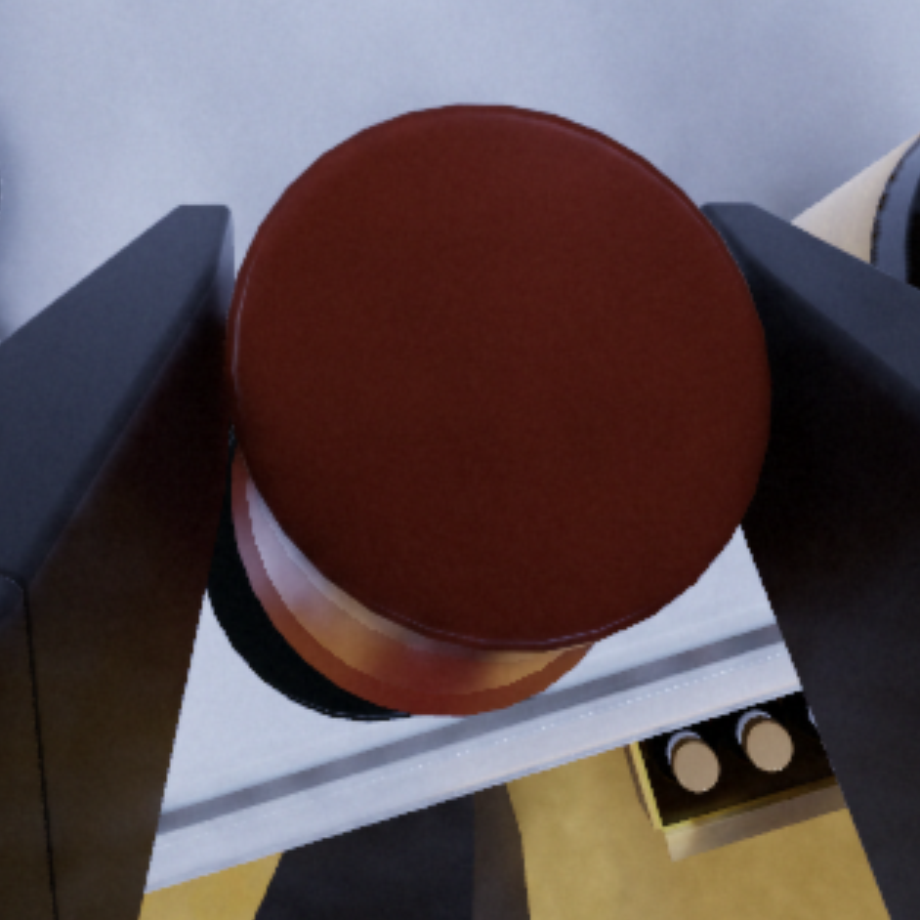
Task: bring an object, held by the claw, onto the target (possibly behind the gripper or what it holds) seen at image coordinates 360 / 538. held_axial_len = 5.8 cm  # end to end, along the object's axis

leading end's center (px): [434, 489]
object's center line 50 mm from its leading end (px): [485, 364]
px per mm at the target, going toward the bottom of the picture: 10.8
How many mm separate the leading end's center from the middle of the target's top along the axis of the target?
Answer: Unclear when looking along the axis: roughly 4 to 20 mm. A side view would help.
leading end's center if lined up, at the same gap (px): [355, 544]
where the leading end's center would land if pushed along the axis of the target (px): [436, 485]
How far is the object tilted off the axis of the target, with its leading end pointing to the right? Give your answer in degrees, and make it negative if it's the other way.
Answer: -5.7
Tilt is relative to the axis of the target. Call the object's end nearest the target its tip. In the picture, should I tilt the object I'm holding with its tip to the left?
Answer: No
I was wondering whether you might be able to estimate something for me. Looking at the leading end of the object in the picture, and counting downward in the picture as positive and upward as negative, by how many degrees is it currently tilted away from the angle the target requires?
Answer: +11.5°
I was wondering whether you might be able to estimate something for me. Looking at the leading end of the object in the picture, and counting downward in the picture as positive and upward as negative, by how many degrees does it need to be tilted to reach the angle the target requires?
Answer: -11.5°
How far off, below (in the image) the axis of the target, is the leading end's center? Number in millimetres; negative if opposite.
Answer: -5.0
